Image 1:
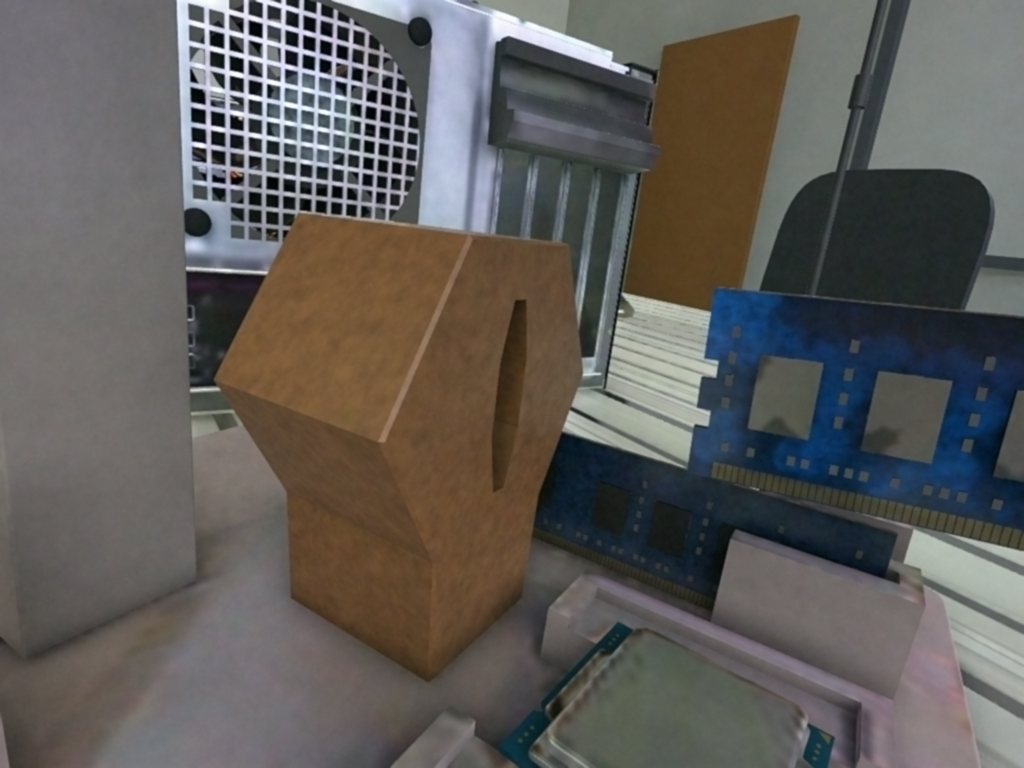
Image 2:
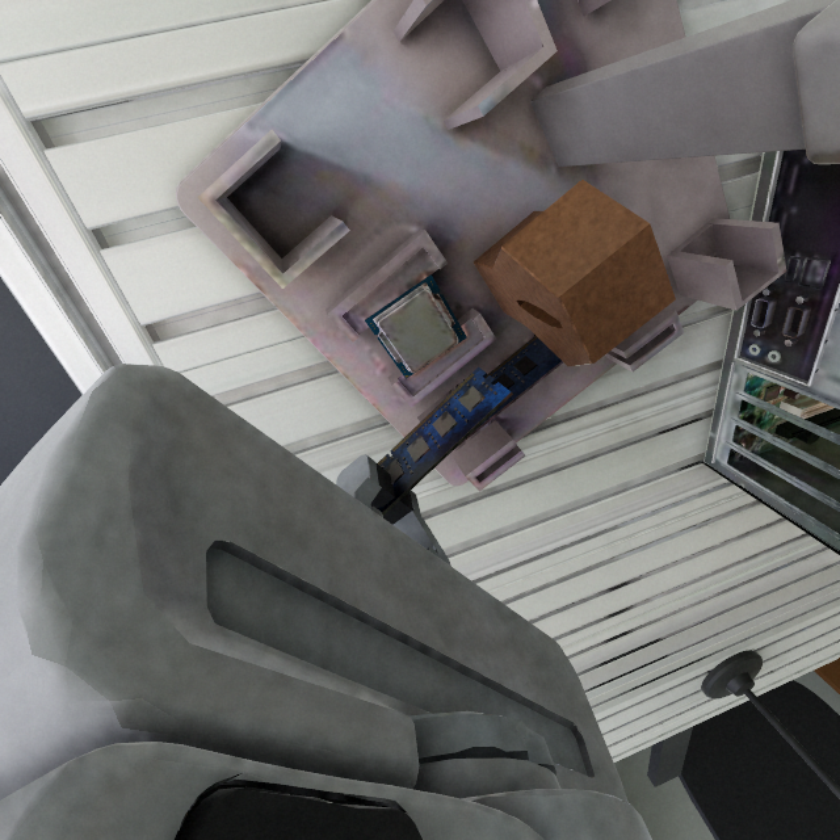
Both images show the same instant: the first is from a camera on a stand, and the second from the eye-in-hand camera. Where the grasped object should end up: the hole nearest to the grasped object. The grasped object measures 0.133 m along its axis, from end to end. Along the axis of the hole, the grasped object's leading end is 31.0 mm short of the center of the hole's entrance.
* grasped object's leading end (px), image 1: [700, 382]
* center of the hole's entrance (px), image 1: [509, 399]
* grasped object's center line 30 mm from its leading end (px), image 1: [927, 420]
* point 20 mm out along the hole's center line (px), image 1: [612, 428]
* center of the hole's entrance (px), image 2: [537, 313]
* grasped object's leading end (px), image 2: [494, 379]
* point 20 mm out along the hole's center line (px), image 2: [499, 344]
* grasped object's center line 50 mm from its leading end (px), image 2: [406, 462]
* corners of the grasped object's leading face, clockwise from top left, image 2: [478, 366], [511, 391], [512, 394], [480, 368]
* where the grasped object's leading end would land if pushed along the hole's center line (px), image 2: [555, 330]
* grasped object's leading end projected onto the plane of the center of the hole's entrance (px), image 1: [532, 343]
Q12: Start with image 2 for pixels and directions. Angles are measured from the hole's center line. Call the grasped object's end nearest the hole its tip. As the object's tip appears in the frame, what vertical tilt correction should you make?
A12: Tip tilted down
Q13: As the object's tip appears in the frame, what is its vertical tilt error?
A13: Tip tilted up
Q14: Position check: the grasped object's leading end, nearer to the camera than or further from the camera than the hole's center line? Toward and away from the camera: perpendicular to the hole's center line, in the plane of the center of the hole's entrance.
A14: nearer
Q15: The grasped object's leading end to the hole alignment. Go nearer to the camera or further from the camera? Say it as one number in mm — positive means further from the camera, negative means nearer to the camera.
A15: +4.9
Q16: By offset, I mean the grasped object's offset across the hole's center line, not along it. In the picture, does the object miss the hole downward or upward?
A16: It misses downward in the picture.
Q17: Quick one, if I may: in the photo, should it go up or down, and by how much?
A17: Up, 10.1 mm
